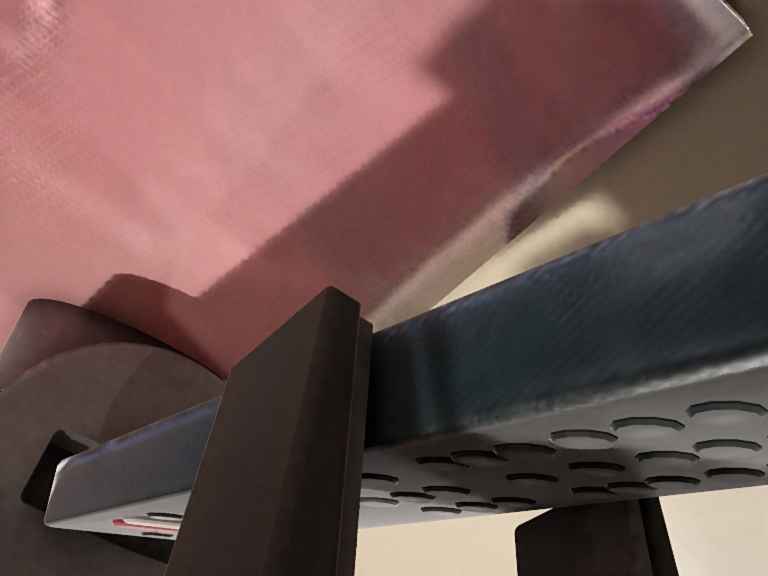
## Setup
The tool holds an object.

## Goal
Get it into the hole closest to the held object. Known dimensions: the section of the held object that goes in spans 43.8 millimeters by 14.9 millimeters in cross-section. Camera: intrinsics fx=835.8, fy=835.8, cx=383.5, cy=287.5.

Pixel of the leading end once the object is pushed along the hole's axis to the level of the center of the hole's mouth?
(134, 506)
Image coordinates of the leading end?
(139, 504)
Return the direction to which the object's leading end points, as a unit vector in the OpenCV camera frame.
[-0.60, 0.28, 0.75]
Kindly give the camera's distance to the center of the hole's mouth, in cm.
21.2 cm
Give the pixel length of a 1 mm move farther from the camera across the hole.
4.2
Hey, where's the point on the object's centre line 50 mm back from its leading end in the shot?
(240, 482)
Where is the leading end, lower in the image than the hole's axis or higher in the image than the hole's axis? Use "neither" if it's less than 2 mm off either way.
neither
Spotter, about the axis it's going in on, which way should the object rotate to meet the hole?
Clockwise
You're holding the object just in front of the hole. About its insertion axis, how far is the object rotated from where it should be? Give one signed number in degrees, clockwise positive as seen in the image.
-16°
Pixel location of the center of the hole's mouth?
(132, 504)
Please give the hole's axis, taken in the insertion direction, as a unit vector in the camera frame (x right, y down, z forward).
[-0.59, 0.32, 0.74]
